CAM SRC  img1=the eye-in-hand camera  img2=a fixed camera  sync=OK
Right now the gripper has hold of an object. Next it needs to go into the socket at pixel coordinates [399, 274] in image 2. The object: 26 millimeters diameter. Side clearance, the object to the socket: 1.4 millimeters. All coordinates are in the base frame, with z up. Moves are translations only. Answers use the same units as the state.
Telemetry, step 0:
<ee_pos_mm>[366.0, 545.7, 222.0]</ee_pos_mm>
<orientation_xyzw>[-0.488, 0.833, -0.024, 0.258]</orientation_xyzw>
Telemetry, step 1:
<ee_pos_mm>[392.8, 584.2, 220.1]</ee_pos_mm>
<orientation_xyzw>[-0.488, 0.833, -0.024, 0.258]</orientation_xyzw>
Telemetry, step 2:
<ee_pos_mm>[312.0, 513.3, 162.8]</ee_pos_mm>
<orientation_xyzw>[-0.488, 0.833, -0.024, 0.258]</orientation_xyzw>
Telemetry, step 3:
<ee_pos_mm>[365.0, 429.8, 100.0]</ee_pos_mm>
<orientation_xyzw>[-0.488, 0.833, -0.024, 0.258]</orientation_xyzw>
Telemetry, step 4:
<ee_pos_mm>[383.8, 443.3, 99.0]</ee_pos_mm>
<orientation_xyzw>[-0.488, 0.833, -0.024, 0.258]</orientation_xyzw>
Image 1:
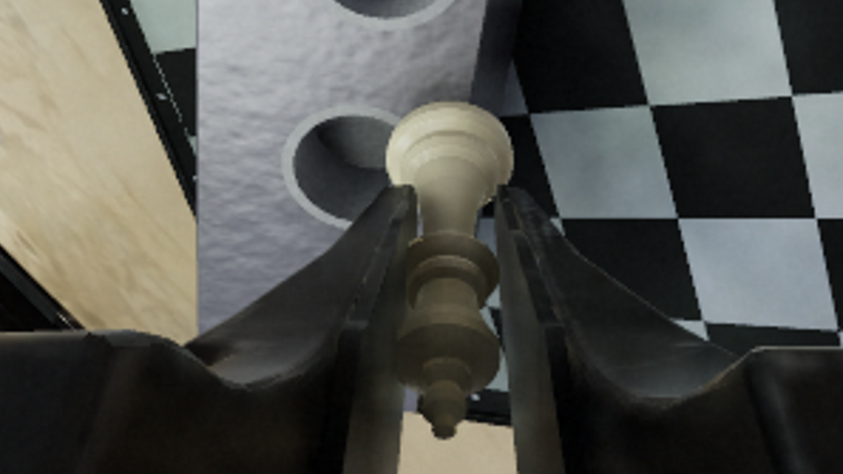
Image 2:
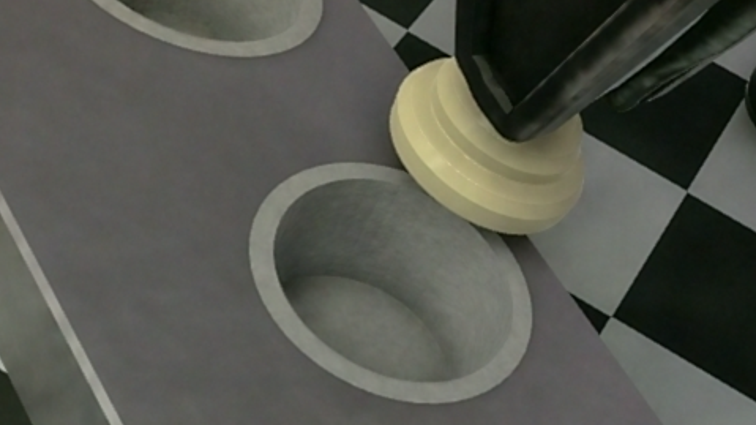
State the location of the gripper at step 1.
[392.8, 584.2, 220.1]

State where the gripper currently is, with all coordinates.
[383.8, 443.3, 99.0]

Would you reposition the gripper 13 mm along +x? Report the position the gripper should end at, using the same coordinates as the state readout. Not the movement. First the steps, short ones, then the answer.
Now at [383.8, 443.3, 99.0]
Move by [13.0, 0.0, 0.0]
x: 383.8 + 13.0 = 396.8
y: 443.3 + 0.0 = 443.3
z: 99.0 + 0.0 = 99.0
Answer: [396.8, 443.3, 99.0]
